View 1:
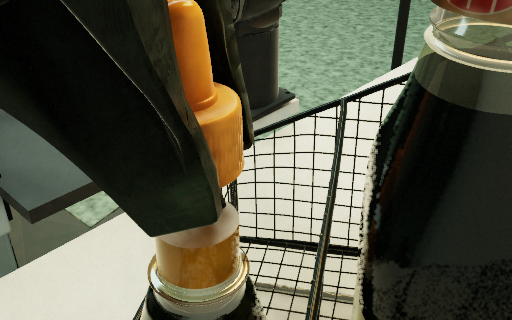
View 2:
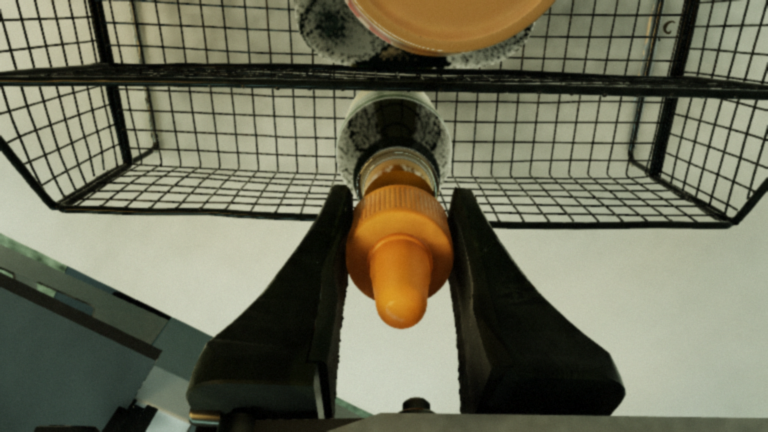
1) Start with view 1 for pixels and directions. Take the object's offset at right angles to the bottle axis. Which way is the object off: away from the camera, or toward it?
away

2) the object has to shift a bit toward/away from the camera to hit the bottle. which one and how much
toward, 1.2 mm

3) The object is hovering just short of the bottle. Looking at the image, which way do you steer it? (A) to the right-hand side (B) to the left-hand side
A

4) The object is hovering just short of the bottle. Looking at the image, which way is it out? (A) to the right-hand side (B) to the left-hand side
B

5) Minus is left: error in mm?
-1.3 mm
